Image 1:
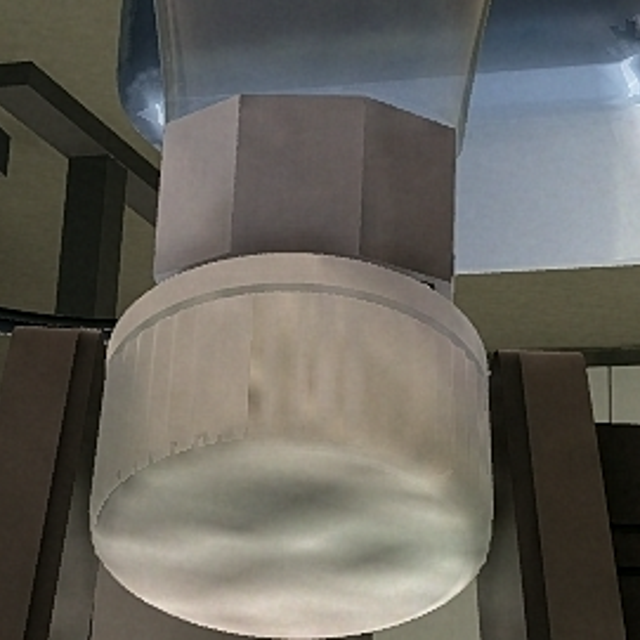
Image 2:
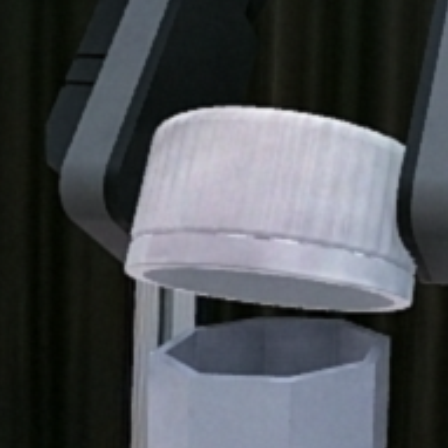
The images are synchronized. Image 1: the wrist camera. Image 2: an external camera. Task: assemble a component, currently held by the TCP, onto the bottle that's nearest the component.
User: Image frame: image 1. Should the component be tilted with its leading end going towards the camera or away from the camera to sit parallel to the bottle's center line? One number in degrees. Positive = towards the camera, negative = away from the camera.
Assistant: 21

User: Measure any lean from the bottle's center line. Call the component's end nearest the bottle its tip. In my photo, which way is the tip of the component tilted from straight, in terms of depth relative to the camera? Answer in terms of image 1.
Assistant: Away from the camera

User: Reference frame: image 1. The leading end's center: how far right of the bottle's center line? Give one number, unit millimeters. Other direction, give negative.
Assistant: -0.6

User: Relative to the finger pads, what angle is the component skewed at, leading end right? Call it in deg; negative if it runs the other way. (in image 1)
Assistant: 0

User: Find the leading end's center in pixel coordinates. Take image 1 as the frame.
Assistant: (297, 369)

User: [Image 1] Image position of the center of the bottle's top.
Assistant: (306, 297)

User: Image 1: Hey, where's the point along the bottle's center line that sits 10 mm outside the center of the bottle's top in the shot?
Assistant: (301, 415)

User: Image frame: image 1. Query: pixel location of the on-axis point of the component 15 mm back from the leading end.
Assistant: (291, 528)

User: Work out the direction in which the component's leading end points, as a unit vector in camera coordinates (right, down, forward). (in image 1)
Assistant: [0.02, -0.75, 0.66]

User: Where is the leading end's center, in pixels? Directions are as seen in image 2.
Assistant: (272, 291)

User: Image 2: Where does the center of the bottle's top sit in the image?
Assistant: (276, 344)

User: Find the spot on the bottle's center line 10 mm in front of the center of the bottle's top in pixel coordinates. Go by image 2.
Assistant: (278, 257)

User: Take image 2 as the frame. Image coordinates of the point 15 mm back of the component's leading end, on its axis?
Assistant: (295, 164)

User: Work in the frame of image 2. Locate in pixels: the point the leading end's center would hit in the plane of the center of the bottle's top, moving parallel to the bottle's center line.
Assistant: (271, 344)

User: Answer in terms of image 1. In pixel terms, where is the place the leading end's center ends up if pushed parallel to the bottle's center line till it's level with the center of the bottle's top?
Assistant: (300, 297)

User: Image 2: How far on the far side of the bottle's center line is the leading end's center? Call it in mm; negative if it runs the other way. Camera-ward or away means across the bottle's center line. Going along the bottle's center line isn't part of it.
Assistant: 0.2

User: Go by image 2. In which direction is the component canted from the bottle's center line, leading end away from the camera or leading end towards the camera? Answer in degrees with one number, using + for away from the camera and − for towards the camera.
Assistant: -20

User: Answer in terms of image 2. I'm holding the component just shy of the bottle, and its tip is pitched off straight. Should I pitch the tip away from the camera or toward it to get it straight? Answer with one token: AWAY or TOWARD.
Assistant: AWAY
